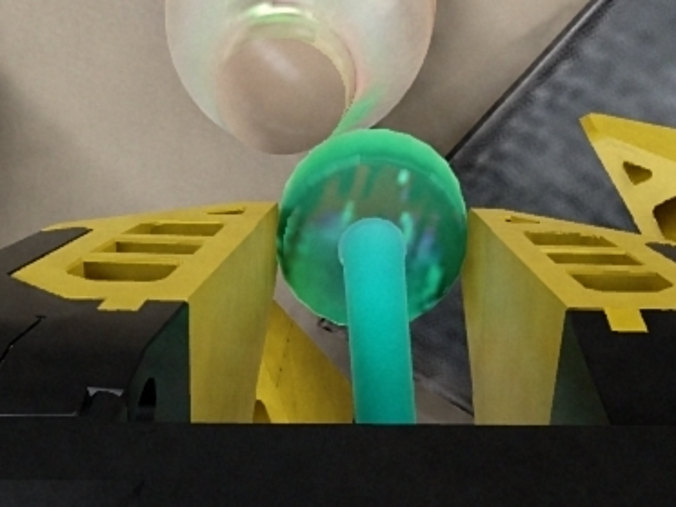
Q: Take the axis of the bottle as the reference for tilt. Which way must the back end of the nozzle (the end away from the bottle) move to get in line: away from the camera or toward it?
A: Away from the camera
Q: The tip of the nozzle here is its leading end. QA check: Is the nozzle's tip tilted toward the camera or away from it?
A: The tip is tilted 5° away from the camera.
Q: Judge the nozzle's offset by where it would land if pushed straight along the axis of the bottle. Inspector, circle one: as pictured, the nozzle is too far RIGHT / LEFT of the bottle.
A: Right
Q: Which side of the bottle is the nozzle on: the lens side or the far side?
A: the far side
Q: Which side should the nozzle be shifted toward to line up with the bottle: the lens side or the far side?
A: the lens side
